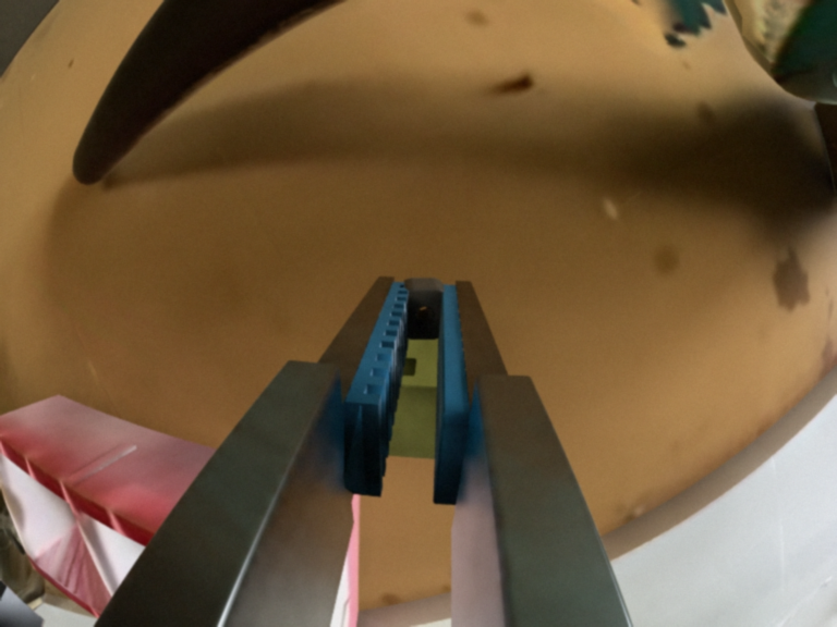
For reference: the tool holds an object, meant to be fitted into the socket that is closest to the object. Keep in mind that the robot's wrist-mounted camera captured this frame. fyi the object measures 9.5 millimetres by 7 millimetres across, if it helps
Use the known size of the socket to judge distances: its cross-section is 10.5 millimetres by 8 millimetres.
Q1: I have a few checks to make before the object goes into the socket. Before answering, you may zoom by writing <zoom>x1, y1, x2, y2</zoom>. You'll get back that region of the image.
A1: <zoom>340, 260, 520, 440</zoom>
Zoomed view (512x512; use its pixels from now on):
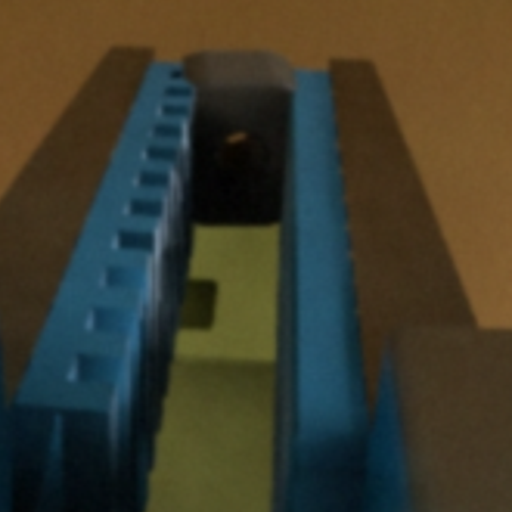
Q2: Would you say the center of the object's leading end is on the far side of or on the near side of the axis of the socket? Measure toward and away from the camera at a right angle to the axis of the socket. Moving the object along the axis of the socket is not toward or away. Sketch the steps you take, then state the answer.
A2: Leading end at (232, 207), socket at (159, 301)
Gap along the axis ≈ 14.0 mm
Pushed straight in, it lands at (227, 343)
Its miss has a component of 41.0 px to the near side
Scale that way ≈ 6.65 px/mm
Offset = 41.0 / 6.65 = 6.2 mm
Final answer: near side
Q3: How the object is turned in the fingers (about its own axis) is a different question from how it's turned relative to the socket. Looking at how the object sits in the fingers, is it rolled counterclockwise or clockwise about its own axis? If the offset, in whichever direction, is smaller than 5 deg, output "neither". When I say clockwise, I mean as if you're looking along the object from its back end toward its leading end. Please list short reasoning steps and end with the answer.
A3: Across its leading end, its midline runs from (176, 207) to (288, 207)
Square in the fingers, that would run from (177, 204) to (288, 210)
So it's rolled about 8° counterclockwise
Final answer: counterclockwise
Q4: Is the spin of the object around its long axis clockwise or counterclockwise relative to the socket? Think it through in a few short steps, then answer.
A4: Across its leading end, its midline runs from (176, 207) to (288, 207)
Matched to the socket, that would run from (177, 203) to (288, 211)
So it's rolled about 8° counterclockwise
Final answer: counterclockwise
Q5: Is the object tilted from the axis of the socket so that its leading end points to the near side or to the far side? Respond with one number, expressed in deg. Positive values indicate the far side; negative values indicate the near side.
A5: -2
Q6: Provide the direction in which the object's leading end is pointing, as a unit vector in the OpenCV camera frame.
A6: [-0.04, 0.90, 0.44]
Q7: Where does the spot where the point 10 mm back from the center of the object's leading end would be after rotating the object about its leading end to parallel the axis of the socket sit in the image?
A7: (236, 96)
